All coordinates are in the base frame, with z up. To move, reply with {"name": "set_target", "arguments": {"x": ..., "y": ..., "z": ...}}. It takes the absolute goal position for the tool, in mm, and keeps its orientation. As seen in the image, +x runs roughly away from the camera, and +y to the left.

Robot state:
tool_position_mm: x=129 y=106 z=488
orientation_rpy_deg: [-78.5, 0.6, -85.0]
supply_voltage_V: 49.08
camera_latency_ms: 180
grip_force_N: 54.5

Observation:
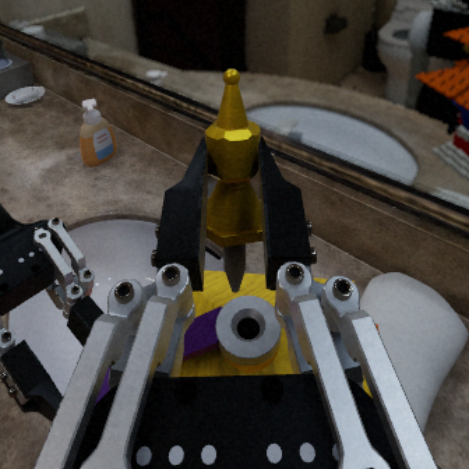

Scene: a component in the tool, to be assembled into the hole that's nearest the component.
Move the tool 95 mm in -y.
{"name": "set_target", "arguments": {"x": 129, "y": 11, "z": 488}}
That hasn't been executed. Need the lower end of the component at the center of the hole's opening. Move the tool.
{"name": "set_target", "arguments": {"x": 123, "y": 100, "z": 473}}
